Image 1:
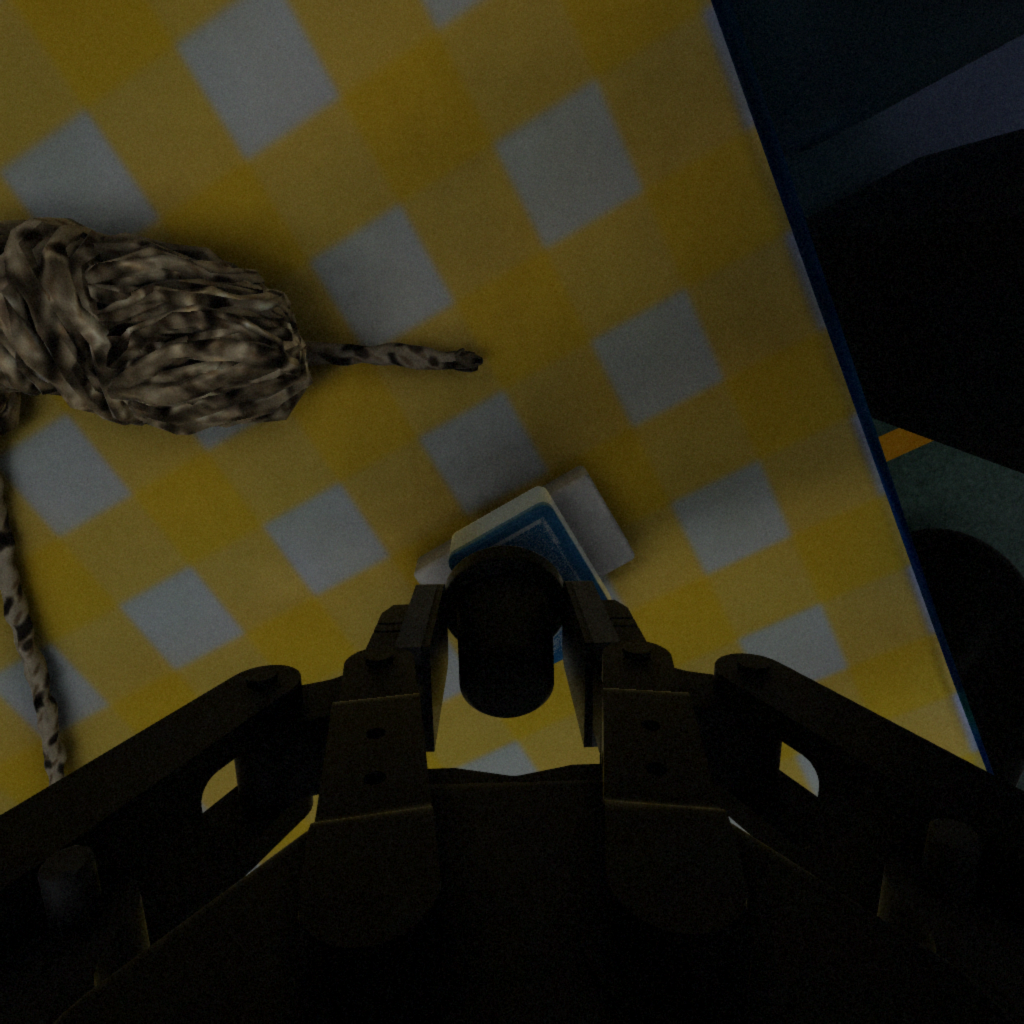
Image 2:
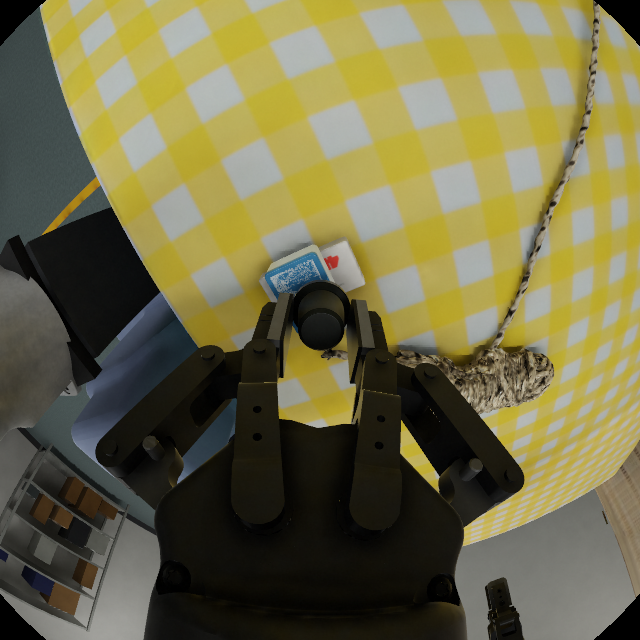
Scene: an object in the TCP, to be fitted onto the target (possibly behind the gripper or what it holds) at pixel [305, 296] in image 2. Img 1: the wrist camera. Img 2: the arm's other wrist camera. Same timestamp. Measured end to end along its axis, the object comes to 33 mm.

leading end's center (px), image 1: (504, 593)
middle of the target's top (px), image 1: (536, 595)
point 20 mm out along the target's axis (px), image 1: (542, 634)
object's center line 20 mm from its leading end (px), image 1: (506, 647)
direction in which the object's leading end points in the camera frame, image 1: [-0.03, -0.50, 0.86]
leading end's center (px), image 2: (320, 307)
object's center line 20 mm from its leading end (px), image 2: (320, 320)
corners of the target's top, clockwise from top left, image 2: (262, 275), (314, 251), (347, 317), (298, 336)
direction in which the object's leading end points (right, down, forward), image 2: [0.00, -0.36, 0.93]
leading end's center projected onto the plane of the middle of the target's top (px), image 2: (321, 303)
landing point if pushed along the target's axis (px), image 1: (504, 585)
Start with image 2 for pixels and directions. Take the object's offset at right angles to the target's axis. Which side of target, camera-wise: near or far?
Far.
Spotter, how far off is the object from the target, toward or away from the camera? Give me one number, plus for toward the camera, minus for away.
-3.0 mm
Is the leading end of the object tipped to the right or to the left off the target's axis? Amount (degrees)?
0°
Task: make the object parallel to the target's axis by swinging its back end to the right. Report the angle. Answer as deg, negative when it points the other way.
0
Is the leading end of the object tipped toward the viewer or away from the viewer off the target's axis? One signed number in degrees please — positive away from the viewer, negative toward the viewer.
10
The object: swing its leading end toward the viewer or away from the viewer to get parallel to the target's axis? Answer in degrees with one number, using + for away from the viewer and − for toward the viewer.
-10
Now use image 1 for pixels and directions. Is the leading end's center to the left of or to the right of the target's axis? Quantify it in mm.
8.3 mm left
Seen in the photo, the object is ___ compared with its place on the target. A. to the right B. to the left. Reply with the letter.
B
